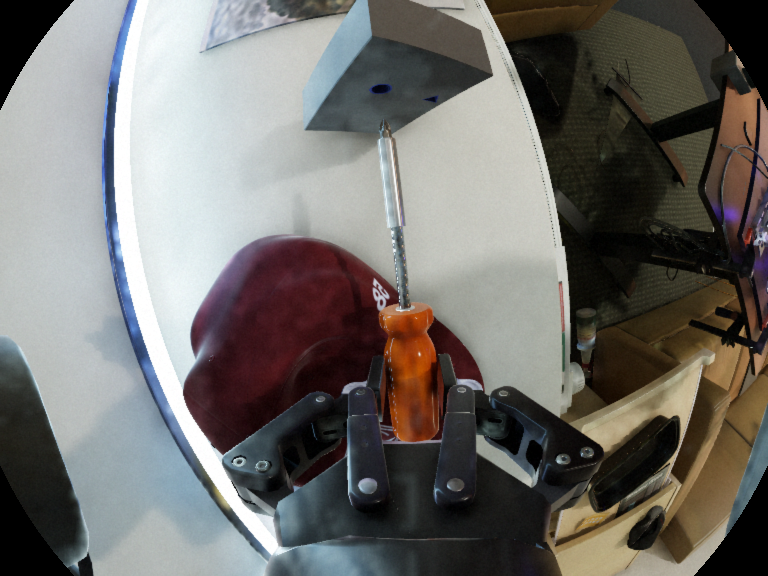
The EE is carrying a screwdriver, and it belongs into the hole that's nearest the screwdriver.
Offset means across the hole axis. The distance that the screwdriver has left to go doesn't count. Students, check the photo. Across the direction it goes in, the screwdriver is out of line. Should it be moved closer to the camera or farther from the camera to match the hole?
Closer
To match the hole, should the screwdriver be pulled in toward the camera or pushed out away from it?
Pulled in
